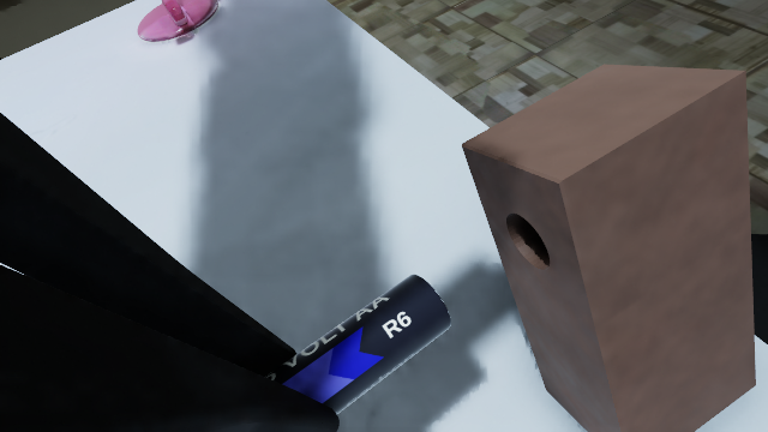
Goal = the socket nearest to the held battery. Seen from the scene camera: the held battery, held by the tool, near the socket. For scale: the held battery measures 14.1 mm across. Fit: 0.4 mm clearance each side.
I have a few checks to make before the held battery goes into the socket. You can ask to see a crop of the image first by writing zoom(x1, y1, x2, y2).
zoom(240, 82, 590, 432)
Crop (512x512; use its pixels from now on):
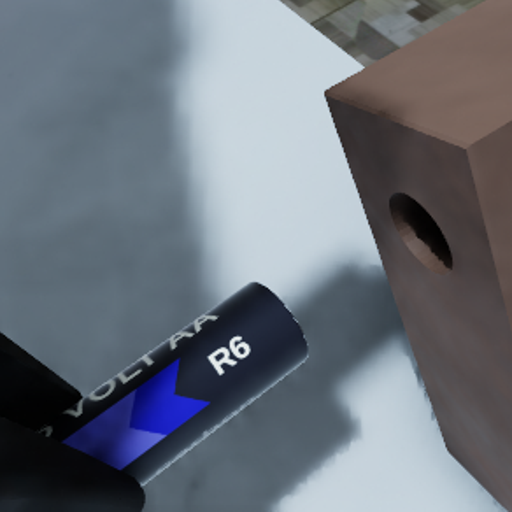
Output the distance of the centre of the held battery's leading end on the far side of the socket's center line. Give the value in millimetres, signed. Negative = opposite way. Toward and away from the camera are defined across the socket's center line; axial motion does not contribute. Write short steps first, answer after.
Leading end at (280, 318), socket at (419, 233)
Gap along the axis ≈ 25.7 mm
Pushed straight in, it lands at (418, 233)
Its miss has a component of 0.7 px further from the camera
Scale that way ≈ 2.5 px/mm
Offset = 0.7 / 2.5 = 0.3 mm
Final answer: 0.3
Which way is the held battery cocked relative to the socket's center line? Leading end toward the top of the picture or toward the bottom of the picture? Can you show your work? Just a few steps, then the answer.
Leading end at (280, 318)
30 mm back along its center line: (110, 442)
If it were straight, that would be at (103, 427)
The difference has a component of 16.4 px toward the bottom of the picture
At about 7.36 px/mm, that's 16.4 / 7.36 = 2.2 mm
Its tail end leans asin(2.2 / 30) = 4° that way, so its leading end points toward the top of the picture
Final answer: up
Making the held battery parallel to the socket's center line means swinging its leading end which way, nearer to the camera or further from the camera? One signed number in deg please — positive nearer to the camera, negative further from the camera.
9
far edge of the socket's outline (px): (404, 242)
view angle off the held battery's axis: 72°
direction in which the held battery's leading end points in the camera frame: [0.80, -0.51, 0.32]
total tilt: 10°
